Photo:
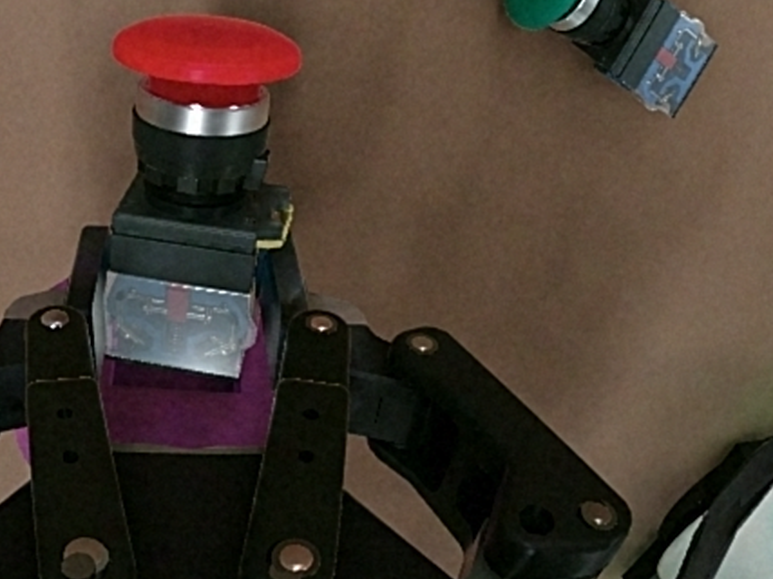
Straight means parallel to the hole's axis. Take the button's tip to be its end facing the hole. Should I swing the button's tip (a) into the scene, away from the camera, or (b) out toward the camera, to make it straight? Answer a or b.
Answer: a
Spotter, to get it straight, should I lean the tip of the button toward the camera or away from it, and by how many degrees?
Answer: Away from the camera, 4°
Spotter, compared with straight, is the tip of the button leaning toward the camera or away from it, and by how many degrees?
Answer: Toward the camera, 4°
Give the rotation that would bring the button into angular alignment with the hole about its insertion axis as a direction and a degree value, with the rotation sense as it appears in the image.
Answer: anticlockwise 10 deg
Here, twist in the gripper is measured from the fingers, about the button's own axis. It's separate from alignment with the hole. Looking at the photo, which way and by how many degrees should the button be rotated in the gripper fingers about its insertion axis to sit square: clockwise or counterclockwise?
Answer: counterclockwise, 10°
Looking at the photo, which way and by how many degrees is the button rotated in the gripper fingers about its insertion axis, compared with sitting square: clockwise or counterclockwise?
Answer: clockwise, 10°
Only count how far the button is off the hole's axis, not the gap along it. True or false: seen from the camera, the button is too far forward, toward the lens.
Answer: True
